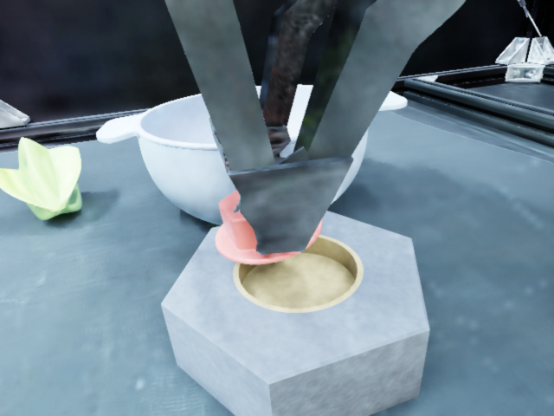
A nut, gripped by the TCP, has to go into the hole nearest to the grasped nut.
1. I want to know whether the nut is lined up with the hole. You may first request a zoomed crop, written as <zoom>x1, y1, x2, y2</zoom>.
<zoom>160, 86, 490, 416</zoom>
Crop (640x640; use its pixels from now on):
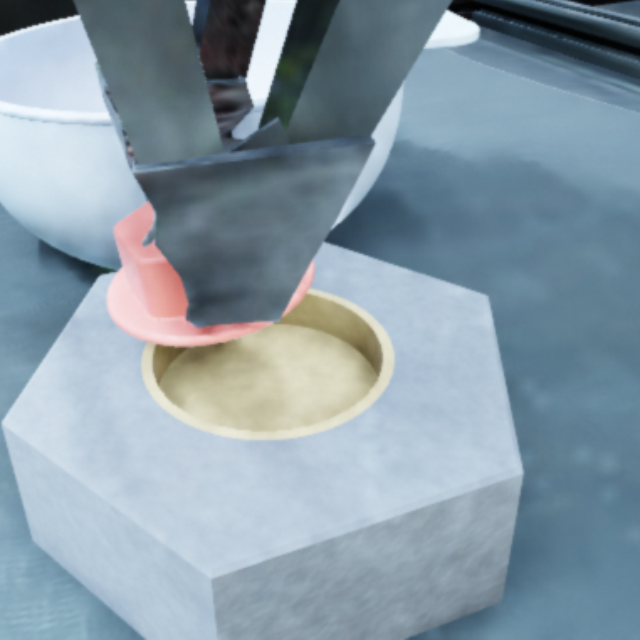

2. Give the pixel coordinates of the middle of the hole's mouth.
(266, 351)

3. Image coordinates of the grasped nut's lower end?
(211, 283)

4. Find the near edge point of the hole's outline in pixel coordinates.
(275, 430)

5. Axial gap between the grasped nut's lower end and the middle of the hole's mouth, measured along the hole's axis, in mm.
11 mm

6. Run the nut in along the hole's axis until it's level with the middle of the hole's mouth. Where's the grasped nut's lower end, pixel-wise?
(215, 337)

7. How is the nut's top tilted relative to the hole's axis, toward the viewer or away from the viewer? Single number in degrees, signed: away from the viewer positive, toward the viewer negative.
-1

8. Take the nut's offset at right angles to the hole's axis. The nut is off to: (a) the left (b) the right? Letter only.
a

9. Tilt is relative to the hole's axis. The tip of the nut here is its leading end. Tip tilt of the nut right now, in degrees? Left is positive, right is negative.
-7°

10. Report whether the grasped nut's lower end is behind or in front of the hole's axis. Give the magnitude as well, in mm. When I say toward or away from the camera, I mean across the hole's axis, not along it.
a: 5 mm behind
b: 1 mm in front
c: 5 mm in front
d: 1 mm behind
a
